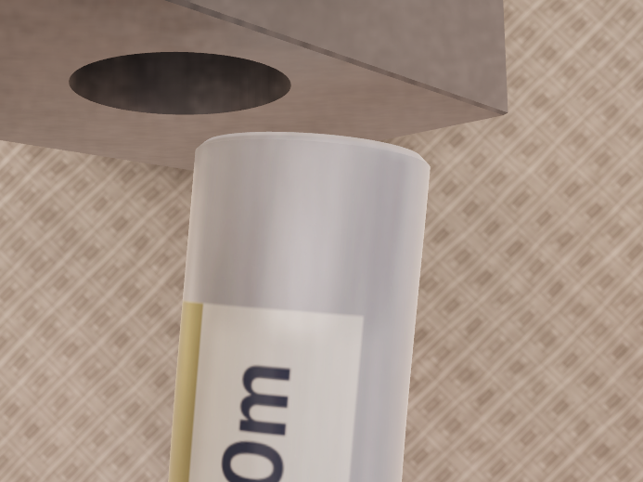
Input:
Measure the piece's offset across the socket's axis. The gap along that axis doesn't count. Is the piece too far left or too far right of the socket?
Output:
right

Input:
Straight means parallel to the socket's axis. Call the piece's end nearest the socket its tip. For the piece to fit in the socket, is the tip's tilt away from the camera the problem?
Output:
No

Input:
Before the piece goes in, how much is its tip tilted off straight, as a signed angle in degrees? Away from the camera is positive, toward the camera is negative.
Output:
-3°

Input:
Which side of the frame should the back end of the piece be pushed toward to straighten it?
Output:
Right

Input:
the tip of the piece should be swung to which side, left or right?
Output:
left

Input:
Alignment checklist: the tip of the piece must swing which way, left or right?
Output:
left

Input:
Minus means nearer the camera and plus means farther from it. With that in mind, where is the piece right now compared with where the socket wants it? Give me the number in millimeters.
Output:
-14 mm

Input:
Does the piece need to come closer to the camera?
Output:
No.
